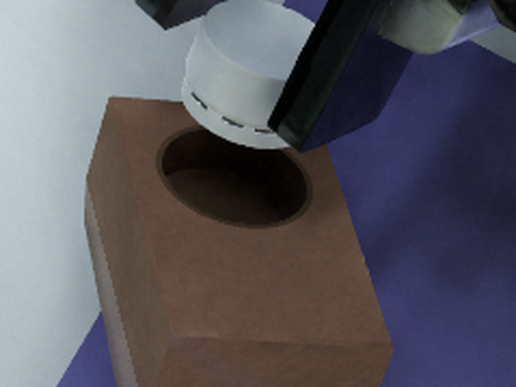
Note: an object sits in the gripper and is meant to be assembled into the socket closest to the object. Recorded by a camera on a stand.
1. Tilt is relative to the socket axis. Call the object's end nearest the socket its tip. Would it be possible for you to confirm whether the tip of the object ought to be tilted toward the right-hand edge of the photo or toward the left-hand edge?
It ought to be tilted toward the right-hand edge.
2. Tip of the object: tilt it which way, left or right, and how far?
2° to the right
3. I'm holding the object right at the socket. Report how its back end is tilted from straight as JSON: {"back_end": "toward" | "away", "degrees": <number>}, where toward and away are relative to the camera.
{"back_end": "away", "degrees": 3}
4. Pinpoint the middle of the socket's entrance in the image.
[234, 175]
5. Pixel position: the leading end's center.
[245, 108]
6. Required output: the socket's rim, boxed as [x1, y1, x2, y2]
[162, 128, 307, 224]
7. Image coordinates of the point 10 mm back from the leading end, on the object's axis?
[263, 56]
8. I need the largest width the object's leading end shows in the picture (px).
133 px
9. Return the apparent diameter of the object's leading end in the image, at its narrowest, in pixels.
72 px
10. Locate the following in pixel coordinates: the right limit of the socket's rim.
[306, 198]
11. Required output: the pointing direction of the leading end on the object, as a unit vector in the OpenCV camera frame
[-0.26, 0.79, 0.55]
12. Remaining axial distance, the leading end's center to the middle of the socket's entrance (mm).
13.1 mm
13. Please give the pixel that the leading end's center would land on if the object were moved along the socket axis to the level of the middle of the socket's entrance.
[224, 173]
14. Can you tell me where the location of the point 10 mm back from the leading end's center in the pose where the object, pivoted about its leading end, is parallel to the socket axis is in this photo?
[261, 57]
